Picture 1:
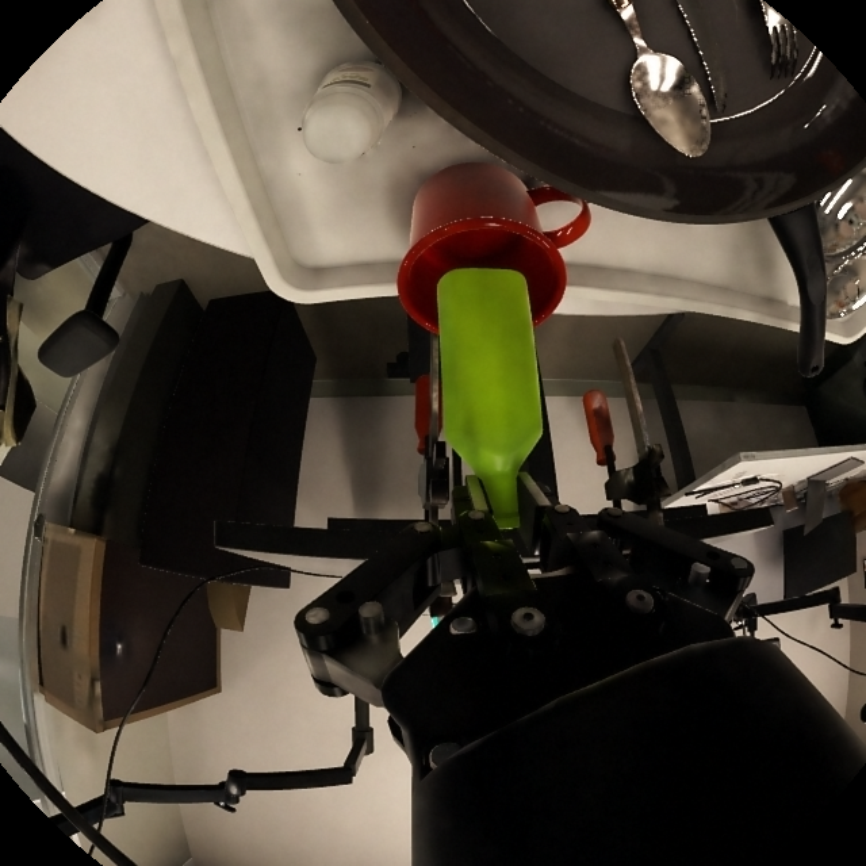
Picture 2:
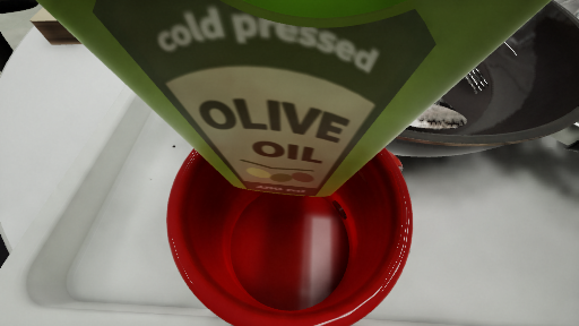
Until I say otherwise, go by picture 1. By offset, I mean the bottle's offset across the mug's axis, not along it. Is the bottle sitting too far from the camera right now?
No

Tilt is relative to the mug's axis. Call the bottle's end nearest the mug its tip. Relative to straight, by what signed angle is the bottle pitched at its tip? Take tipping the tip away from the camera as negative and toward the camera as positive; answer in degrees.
+16°
